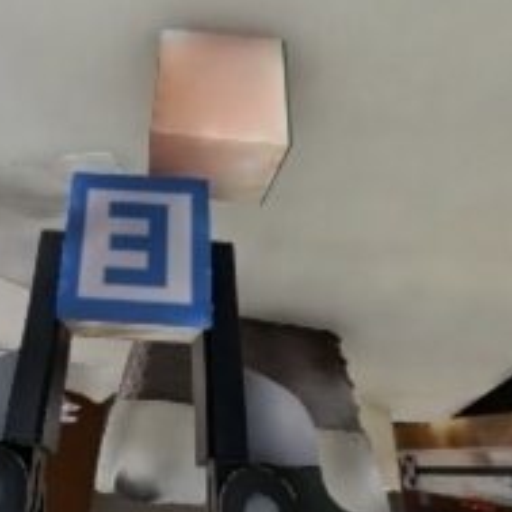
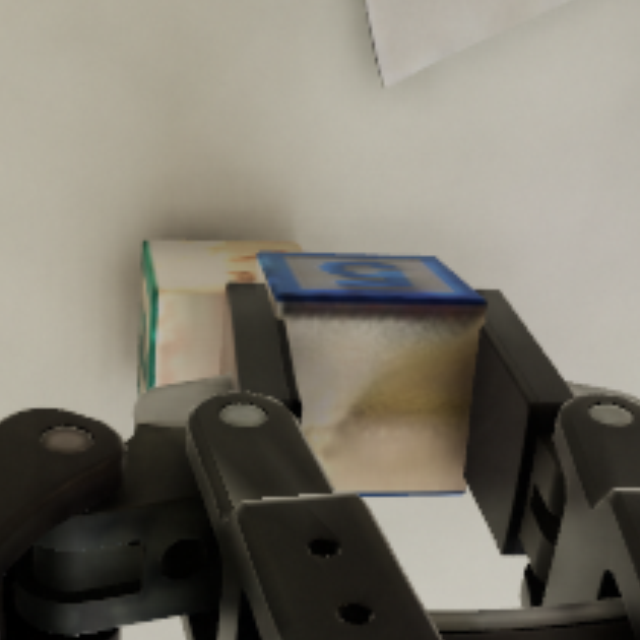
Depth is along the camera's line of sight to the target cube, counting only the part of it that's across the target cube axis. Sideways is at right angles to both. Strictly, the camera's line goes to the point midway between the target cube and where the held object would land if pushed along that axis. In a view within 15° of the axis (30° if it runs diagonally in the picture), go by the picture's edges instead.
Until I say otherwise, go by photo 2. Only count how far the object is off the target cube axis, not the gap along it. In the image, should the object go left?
Yes

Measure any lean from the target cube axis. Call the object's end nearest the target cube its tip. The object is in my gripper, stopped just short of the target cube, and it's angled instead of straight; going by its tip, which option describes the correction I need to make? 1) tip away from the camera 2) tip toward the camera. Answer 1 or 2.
2

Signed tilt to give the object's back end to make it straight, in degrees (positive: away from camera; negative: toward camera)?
+7°
